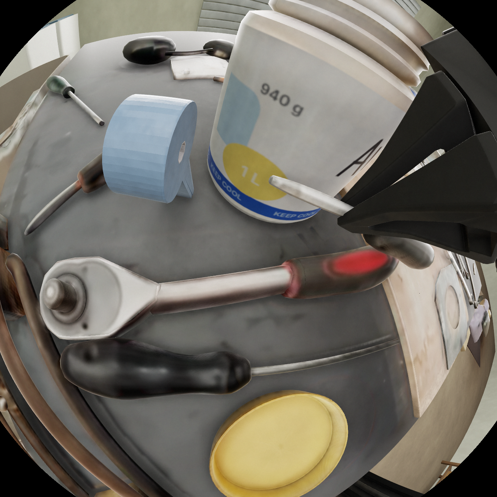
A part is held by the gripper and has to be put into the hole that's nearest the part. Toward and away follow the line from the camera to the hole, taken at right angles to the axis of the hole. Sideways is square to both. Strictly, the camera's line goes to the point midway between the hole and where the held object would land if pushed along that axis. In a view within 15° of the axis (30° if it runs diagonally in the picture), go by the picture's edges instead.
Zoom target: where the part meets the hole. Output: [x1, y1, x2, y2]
[140, 90, 340, 290]
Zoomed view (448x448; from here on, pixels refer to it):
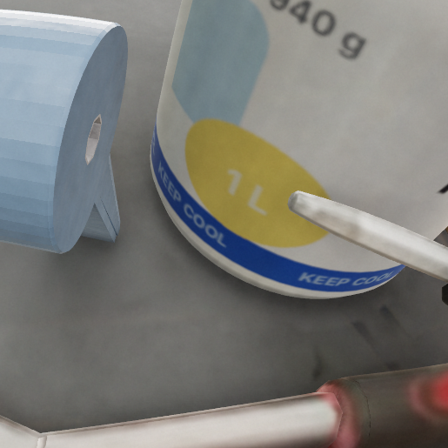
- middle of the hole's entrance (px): (93, 139)
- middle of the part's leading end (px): (291, 199)
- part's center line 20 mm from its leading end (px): (382, 238)
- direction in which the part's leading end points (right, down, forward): [-0.91, -0.22, -0.36]
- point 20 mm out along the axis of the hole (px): (211, 166)
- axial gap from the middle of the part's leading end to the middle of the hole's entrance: 35 mm
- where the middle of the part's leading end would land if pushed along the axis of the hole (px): (92, 150)
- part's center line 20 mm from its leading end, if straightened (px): (392, 233)

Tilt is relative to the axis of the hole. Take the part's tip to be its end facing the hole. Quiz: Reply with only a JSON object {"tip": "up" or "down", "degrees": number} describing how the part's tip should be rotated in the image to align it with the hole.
{"tip": "down", "degrees": 4}

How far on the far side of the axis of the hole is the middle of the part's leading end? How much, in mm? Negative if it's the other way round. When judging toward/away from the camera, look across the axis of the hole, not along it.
+1

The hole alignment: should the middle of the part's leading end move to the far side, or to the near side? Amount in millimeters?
near side, 1 mm

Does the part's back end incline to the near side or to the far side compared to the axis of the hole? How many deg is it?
far side, 8°

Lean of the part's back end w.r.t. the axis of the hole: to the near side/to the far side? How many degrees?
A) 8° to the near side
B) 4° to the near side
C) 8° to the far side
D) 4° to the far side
C
